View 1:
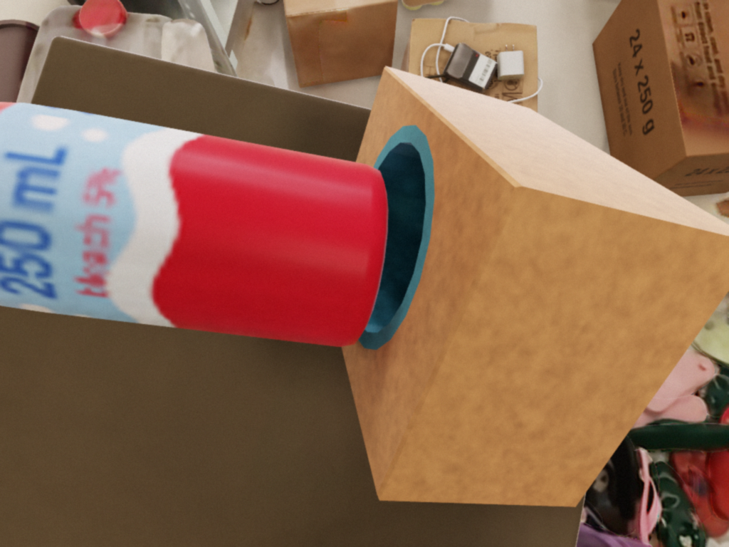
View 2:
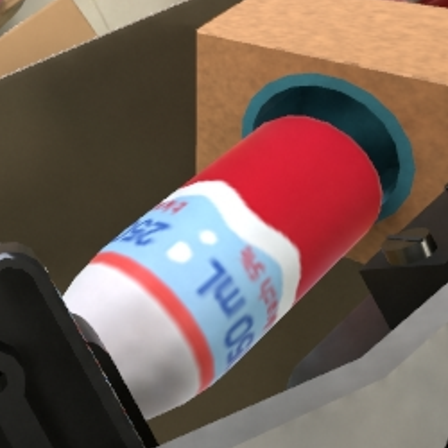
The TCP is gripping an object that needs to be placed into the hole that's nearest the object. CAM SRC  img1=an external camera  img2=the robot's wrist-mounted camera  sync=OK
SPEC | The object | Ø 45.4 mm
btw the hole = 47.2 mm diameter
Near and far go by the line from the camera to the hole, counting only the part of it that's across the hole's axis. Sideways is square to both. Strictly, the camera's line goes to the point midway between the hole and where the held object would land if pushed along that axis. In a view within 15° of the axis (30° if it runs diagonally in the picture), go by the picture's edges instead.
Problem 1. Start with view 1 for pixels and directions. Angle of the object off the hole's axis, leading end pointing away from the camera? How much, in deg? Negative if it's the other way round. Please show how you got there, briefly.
If it were straight, the object would be seen about 72° from end-on
It's seen about 79° from end-on
Its tail end leans 79 - 72 = 7° farther from the camera, so its leading end points closer to the camera
Answer: -7

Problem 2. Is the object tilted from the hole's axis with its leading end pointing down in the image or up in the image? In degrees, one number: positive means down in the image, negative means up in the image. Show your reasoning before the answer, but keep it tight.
Leading end at (367, 258)
50 mm back along its center line: (160, 227)
If it were straight, that would be at (158, 221)
The difference has a component of 6.0 px down in the image
At about 4.37 px/mm, that's 6.0 / 4.37 = 1.4 mm
Its tail end leans asin(1.4 / 50) = 2° that way, so its leading end points up in the image
Answer: -2
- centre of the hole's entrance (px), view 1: (383, 237)
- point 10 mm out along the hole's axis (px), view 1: (345, 230)
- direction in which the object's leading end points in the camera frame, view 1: [0.97, 0.14, 0.19]
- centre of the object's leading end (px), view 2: (316, 173)
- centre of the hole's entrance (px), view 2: (319, 153)
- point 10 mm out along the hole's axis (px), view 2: (304, 167)
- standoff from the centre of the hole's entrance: 2.5 mm
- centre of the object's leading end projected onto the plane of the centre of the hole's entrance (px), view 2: (320, 169)
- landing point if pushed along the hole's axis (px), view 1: (377, 260)
